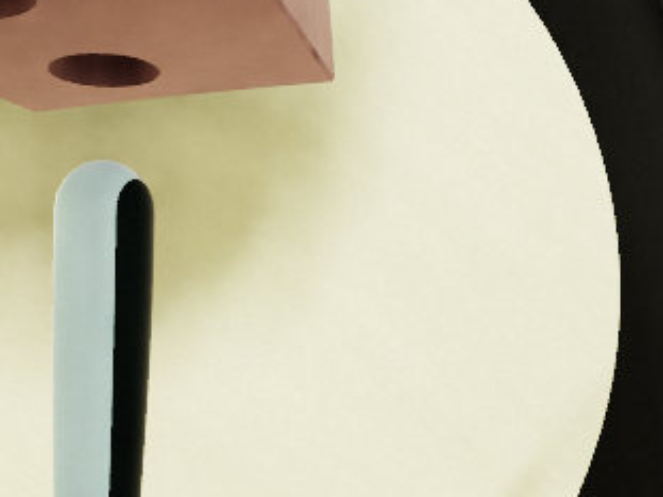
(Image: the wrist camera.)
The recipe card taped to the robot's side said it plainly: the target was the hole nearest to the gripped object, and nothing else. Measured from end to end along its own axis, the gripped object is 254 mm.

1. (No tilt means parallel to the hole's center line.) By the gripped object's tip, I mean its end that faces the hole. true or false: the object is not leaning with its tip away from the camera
false
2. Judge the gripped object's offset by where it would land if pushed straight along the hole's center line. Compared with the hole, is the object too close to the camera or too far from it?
Too close
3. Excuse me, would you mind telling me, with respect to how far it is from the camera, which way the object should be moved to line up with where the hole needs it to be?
Farther from the camera
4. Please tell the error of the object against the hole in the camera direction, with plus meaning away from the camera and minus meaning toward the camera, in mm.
-4.2 mm
